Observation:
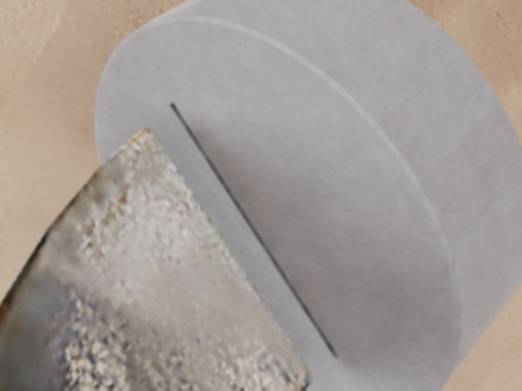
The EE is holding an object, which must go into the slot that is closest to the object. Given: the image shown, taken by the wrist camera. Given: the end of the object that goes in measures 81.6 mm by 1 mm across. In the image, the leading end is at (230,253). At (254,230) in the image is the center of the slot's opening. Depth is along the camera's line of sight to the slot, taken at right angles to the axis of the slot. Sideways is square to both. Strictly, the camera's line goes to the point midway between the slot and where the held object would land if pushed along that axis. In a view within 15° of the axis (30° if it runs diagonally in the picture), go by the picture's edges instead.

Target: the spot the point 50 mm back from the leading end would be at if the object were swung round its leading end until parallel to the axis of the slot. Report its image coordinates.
(89,374)
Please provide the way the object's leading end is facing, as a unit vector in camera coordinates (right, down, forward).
[0.42, -0.30, 0.85]
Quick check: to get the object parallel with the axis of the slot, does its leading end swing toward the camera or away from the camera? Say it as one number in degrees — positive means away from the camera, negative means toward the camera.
-14.6
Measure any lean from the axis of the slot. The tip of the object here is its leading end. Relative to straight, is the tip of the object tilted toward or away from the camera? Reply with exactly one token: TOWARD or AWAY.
AWAY
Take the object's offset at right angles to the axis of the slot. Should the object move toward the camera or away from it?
toward
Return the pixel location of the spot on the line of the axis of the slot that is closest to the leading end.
(233,248)
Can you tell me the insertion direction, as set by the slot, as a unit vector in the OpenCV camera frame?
[0.60, -0.40, 0.69]
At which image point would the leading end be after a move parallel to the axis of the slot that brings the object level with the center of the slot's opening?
(251,235)
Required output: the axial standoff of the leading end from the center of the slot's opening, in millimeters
8.6 mm
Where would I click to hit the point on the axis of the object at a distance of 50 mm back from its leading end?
(121,366)
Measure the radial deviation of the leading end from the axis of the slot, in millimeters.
2.5 mm
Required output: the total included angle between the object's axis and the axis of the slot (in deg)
15.0°
